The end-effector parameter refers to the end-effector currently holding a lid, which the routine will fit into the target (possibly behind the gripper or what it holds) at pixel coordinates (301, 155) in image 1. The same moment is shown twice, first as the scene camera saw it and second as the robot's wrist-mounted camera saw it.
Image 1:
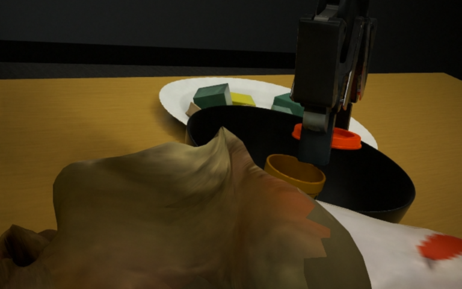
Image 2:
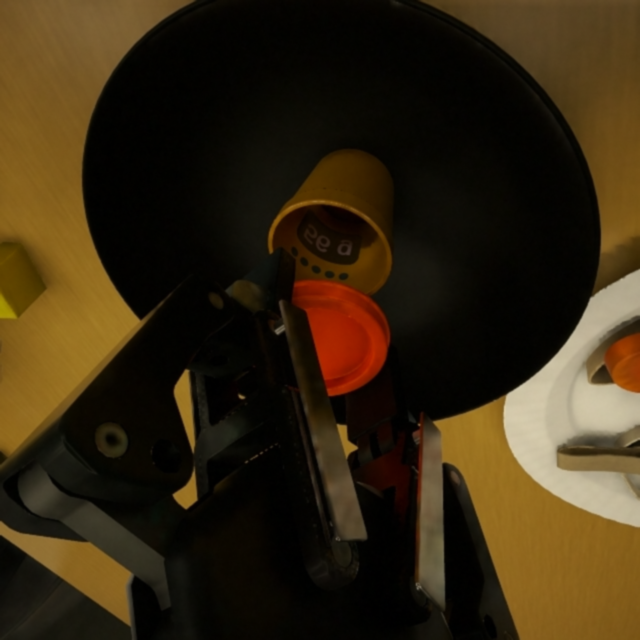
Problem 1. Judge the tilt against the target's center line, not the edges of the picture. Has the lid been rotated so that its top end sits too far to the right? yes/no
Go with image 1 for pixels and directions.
no

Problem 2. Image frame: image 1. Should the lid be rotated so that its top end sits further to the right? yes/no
yes

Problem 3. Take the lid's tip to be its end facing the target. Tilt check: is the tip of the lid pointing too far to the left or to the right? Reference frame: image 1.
right

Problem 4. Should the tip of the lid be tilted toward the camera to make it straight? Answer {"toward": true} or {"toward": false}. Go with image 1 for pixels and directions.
{"toward": false}

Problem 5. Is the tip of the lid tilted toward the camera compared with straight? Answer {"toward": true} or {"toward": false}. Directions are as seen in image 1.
{"toward": true}

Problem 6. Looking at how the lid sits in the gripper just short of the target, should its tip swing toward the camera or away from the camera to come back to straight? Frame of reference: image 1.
Its tip should swing 9° away from the camera.

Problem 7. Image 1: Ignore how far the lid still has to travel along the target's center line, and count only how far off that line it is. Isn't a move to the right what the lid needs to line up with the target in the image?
No

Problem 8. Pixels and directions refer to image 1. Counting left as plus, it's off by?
-14 mm

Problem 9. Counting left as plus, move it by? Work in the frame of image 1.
14 mm

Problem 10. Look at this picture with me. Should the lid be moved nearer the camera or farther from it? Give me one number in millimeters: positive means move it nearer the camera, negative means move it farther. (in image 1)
+11 mm

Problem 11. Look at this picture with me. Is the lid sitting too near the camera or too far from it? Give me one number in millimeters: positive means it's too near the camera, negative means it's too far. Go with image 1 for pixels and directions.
-11 mm
